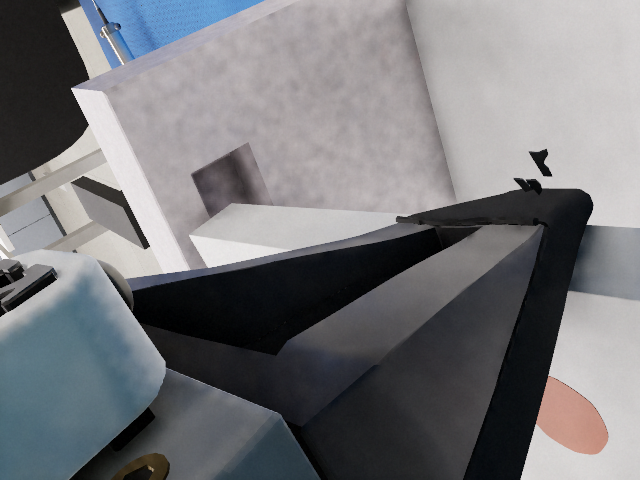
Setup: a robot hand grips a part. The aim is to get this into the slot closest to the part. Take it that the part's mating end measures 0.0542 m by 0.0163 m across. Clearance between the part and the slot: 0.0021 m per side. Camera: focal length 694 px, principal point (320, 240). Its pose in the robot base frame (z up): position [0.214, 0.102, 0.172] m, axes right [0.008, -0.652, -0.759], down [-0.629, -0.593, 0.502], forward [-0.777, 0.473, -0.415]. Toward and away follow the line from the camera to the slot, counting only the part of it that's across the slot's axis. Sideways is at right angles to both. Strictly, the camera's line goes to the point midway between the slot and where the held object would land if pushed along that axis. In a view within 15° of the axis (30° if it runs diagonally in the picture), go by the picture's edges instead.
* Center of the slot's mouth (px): (255, 242)
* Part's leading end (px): (253, 294)
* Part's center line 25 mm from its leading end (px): (302, 306)
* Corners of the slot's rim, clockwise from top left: (190, 173), (248, 141), (311, 301), (262, 335)
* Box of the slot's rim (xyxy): [190, 141, 311, 335]
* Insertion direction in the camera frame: [-0.57, -0.21, 0.80]
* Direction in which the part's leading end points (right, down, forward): [-0.60, -0.07, 0.79]
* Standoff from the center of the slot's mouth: 8 mm
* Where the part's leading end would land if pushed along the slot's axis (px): (241, 287)

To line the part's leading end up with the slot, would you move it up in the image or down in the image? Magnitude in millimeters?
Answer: 14 mm up

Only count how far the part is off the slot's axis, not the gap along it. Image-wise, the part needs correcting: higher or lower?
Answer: Higher

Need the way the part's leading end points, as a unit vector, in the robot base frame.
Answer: [-0.58, 0.81, 0.09]

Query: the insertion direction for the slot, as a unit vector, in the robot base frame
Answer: [-0.49, 0.87, 0.00]

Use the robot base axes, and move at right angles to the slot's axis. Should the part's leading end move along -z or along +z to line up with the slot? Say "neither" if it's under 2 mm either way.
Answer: -z

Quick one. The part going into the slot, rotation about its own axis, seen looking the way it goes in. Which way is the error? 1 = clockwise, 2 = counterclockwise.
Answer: 2

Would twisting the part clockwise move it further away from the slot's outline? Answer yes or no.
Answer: No

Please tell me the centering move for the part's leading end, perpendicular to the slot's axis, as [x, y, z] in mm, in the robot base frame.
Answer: [9.0, 5.1, -10.2]

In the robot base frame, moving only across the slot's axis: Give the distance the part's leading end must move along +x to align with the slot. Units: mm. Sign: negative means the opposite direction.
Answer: +9
